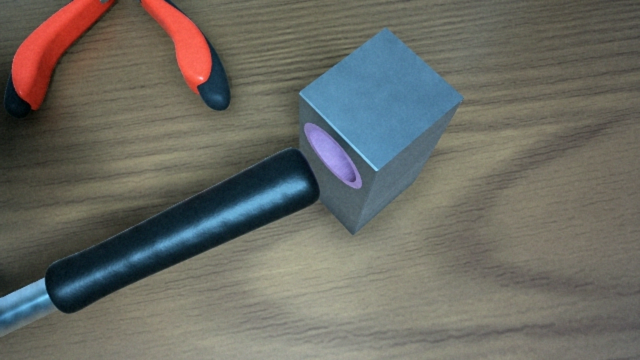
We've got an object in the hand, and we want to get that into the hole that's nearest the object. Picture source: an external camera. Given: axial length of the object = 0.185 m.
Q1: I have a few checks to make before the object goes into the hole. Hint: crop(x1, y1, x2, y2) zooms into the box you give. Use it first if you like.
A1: crop(110, 60, 410, 360)
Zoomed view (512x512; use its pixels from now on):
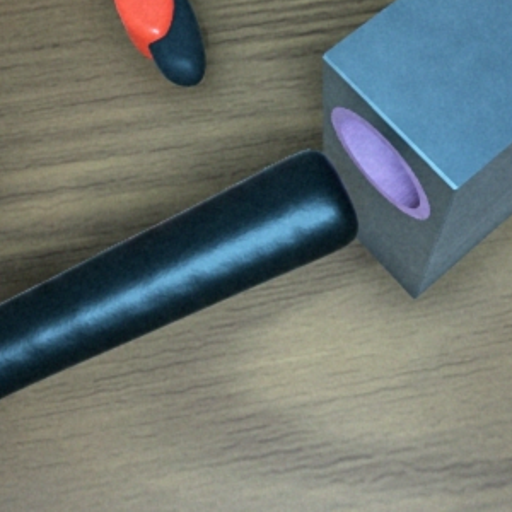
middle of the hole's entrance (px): [379, 163]
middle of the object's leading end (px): [345, 188]
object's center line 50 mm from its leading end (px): [89, 308]
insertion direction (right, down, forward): [0.74, -0.61, 0.27]
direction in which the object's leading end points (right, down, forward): [0.90, -0.42, 0.06]
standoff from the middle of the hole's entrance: 8 mm
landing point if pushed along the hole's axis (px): [377, 163]

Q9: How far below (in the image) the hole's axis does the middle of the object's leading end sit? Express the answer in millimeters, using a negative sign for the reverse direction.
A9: 0

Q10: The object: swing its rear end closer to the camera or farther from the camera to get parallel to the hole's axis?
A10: closer

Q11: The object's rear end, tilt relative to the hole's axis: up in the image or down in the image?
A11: up

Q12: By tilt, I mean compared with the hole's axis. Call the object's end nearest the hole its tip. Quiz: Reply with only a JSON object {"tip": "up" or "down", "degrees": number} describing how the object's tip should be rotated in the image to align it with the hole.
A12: {"tip": "up", "degrees": 14.0}

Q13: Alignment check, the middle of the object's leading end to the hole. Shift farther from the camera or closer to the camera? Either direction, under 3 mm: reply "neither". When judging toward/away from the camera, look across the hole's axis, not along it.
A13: neither
